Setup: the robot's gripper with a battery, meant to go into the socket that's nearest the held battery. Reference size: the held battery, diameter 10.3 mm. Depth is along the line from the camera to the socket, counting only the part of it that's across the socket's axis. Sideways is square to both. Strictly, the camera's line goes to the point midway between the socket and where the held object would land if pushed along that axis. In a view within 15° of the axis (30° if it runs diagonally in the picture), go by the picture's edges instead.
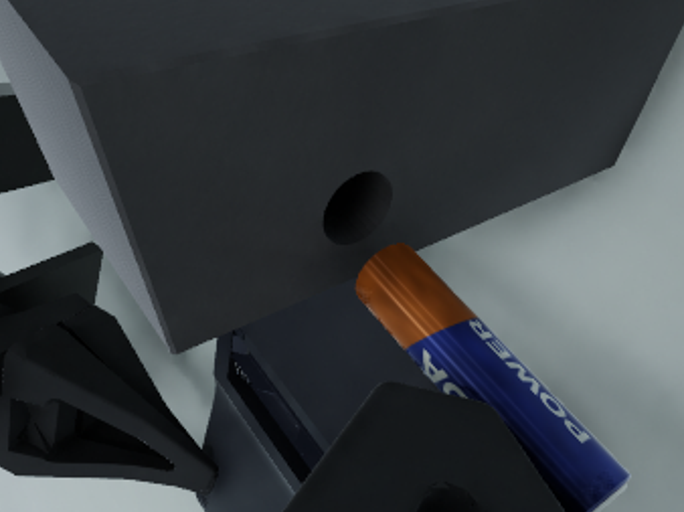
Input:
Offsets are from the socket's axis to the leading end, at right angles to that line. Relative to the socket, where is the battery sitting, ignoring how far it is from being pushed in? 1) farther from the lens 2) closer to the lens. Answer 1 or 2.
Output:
1
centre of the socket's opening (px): (358, 209)
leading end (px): (379, 267)
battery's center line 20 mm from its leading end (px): (467, 363)
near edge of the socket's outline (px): (338, 187)
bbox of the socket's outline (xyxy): [322, 171, 392, 244]
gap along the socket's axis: 5.1 mm
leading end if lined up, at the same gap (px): (380, 232)
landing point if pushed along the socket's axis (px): (359, 245)
